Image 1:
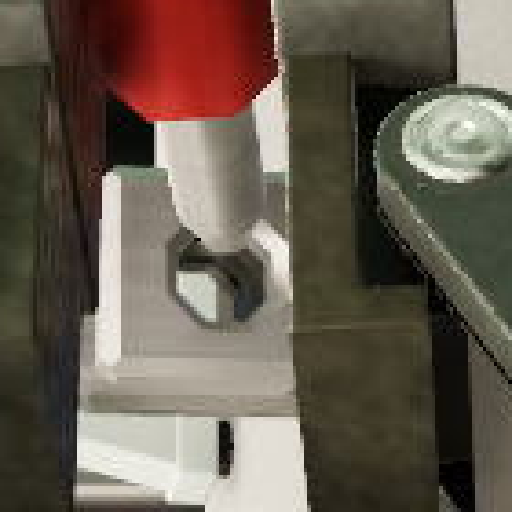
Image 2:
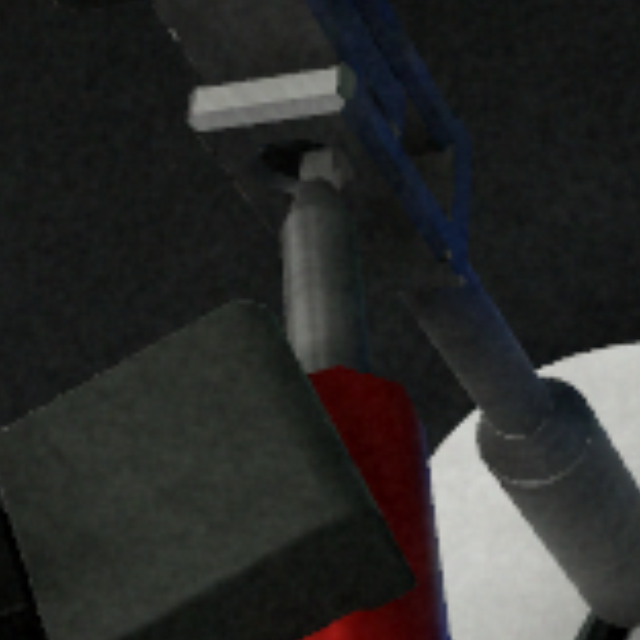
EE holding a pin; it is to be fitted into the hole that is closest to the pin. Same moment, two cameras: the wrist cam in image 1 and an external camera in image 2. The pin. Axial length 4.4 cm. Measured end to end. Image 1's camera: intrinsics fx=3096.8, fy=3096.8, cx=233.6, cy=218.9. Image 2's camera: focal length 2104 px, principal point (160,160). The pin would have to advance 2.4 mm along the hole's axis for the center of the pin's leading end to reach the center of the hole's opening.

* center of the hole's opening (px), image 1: (227,269)
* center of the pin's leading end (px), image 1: (227,234)
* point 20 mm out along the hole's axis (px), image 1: (306,180)
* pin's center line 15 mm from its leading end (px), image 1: (203,100)
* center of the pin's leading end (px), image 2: (315,190)
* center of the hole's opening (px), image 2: (300,166)
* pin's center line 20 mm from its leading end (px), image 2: (332,405)
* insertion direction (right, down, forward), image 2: [0.12, -0.85, 0.51]
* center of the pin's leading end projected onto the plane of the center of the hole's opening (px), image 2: (318,160)
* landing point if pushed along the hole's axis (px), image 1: (219,244)
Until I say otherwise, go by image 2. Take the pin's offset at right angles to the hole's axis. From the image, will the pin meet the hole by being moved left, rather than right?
Yes
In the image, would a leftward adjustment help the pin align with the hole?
Yes
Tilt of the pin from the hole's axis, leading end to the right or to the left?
left
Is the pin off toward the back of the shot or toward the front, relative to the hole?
Toward the front
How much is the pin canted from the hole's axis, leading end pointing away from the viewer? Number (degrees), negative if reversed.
20
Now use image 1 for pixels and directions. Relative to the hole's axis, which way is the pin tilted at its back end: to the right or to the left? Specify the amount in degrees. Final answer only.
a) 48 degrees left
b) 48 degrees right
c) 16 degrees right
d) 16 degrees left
d
